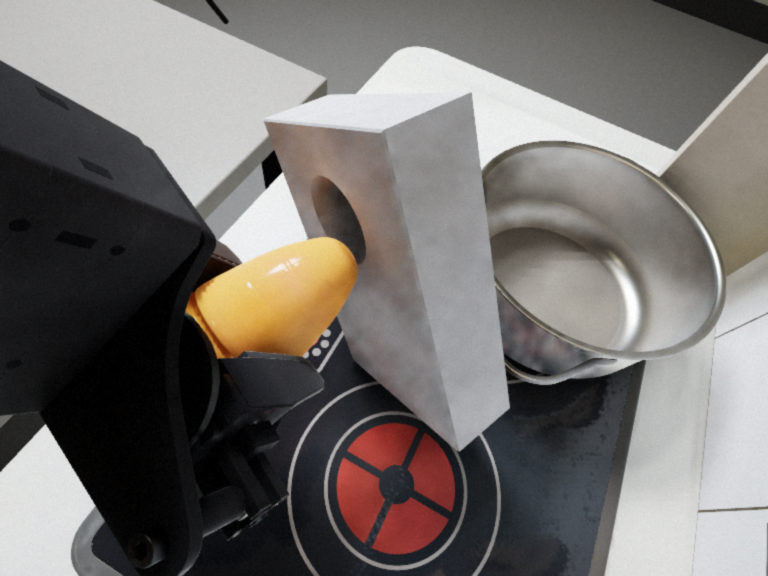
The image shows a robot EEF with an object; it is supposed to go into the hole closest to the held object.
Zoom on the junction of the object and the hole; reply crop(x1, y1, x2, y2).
crop(130, 140, 430, 440)
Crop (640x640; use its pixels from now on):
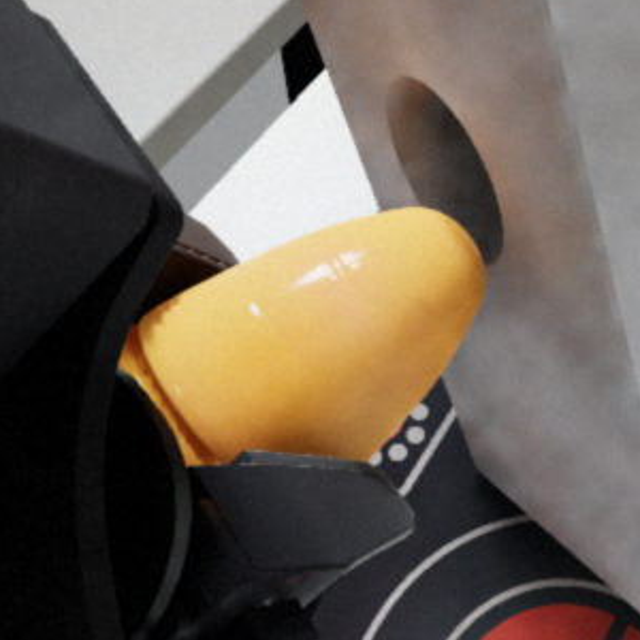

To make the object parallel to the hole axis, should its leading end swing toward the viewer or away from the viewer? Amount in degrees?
17° away

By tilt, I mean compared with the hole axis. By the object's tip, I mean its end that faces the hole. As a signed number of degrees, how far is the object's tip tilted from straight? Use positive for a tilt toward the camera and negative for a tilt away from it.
+17°

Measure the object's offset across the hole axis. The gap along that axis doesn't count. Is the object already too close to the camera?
Yes

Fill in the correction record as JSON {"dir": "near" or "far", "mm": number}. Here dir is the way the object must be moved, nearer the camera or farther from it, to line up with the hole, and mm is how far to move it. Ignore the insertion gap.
{"dir": "far", "mm": 5.5}

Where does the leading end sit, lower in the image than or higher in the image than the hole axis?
lower

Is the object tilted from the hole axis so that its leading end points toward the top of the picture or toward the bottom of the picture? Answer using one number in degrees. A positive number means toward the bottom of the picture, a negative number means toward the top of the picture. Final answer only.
-9

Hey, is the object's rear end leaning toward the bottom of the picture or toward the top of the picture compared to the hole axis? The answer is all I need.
down
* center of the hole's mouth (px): [442, 174]
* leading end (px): [469, 236]
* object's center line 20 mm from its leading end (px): [359, 320]
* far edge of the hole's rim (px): [413, 192]
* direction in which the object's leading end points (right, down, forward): [0.79, -0.61, 0.09]
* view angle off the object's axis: 86°
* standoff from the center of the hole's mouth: 3.0 mm
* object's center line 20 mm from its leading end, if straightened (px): [350, 301]
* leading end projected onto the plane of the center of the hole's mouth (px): [486, 227]
